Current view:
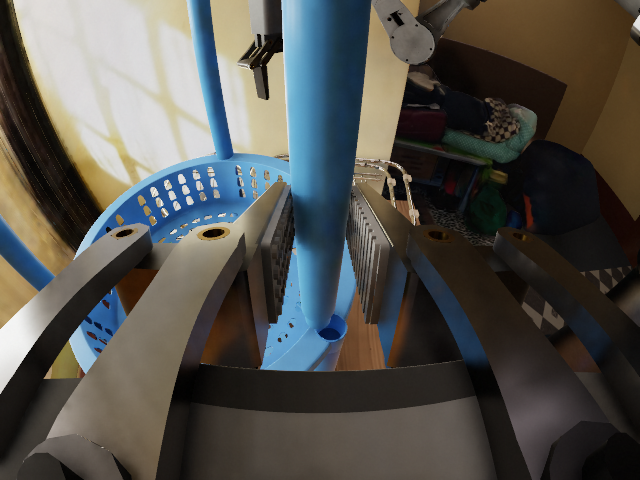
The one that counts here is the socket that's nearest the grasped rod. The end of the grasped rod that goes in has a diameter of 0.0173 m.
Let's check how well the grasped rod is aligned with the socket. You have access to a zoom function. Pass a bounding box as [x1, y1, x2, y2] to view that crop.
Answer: [270, 260, 370, 360]
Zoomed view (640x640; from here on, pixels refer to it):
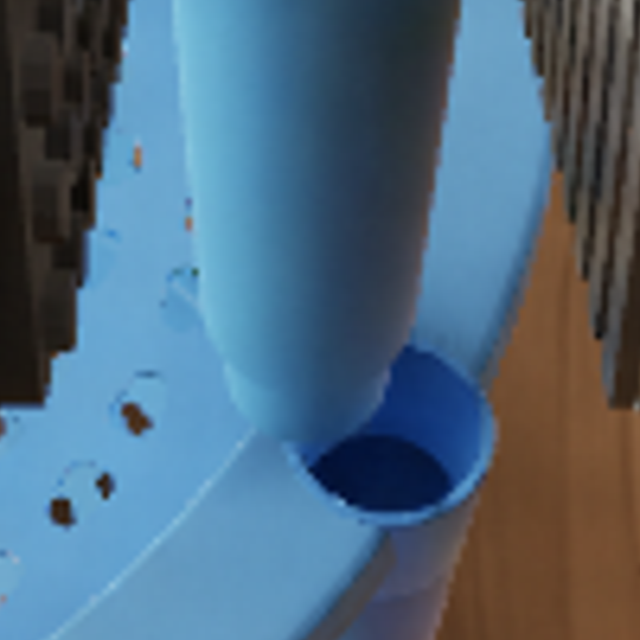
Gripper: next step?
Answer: Shift the grasped rod 9.2 mm right and 4.9 mm towards the camera. Then push it straight in.
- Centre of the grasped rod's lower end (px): [307, 372]
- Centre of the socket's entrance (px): [389, 428]
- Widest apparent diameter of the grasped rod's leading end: 161 px
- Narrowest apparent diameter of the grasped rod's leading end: 145 px
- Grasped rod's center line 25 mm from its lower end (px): [310, 268]
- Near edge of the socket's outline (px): [383, 513]
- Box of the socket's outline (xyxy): [297, 346, 479, 513]
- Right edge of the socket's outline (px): [480, 434]
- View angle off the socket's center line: 21.9°
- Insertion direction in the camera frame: [-0.02, 0.64, 0.77]
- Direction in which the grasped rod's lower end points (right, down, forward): [-0.02, 0.64, 0.77]
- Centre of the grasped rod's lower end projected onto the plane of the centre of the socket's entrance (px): [307, 380]
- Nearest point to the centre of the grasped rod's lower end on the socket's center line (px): [390, 420]
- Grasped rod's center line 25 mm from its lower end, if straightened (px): [309, 268]
